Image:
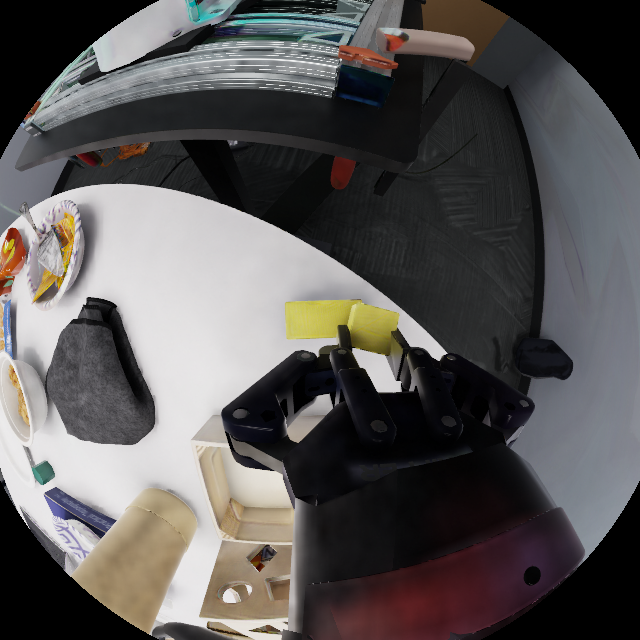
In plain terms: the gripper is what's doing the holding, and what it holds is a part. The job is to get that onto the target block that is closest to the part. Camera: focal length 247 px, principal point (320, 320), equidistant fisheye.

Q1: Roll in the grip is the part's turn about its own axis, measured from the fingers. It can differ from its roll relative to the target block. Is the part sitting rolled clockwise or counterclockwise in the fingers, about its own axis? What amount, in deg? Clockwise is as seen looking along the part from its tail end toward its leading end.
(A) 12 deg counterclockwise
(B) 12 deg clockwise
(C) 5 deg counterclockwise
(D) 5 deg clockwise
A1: B
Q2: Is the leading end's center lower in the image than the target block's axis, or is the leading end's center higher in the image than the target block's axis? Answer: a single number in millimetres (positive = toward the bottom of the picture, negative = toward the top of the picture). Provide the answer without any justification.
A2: 7
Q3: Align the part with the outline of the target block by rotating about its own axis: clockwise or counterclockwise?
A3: counterclockwise
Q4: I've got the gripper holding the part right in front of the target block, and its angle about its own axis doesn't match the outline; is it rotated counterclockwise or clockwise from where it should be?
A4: It's rotated 16° clockwise from where it should be.
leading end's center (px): (366, 328)
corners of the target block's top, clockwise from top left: (284, 301), (362, 298), (364, 336), (285, 340)
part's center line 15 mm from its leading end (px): (370, 329)
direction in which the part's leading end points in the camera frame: [0.01, 0.01, 1.00]
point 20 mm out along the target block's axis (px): (327, 319)
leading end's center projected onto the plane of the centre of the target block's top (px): (365, 328)
